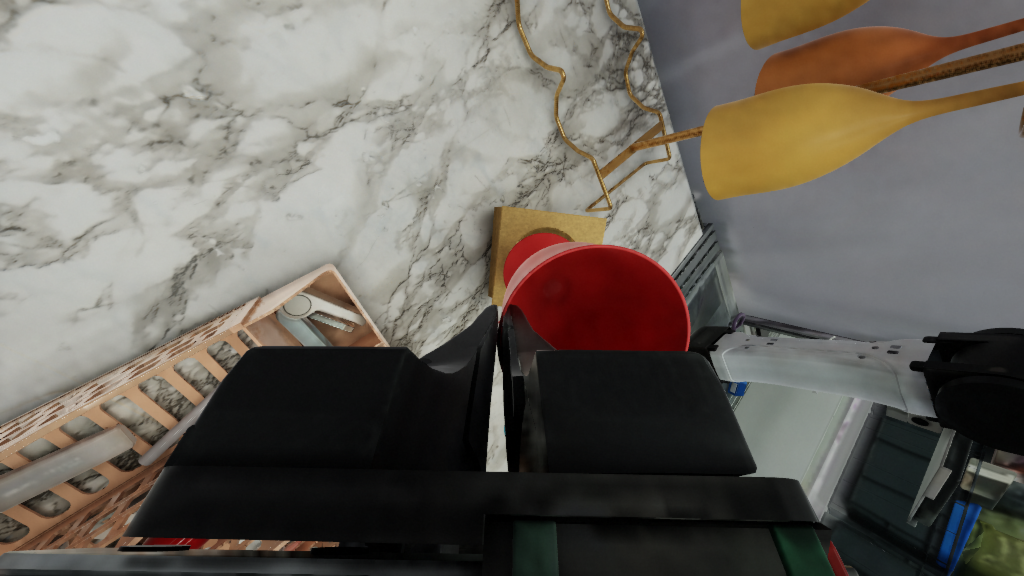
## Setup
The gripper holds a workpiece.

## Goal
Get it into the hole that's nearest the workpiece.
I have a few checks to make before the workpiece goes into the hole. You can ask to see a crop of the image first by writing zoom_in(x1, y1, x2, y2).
zoom_in(430, 220, 610, 400)
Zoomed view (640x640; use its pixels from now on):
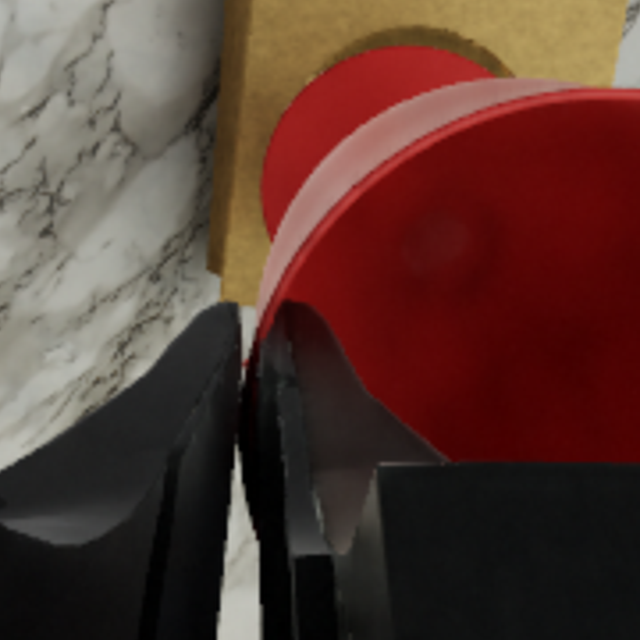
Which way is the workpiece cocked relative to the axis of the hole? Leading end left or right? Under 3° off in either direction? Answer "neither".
neither
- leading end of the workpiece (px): (403, 189)
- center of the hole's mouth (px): (411, 156)
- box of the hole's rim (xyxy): [283, 26, 538, 280]
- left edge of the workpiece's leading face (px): (260, 190)
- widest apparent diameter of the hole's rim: 259 px
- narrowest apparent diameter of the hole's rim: 250 px
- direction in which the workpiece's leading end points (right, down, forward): [-0.04, -0.23, 0.97]
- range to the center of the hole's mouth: 35.1 cm
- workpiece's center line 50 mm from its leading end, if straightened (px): (431, 229)
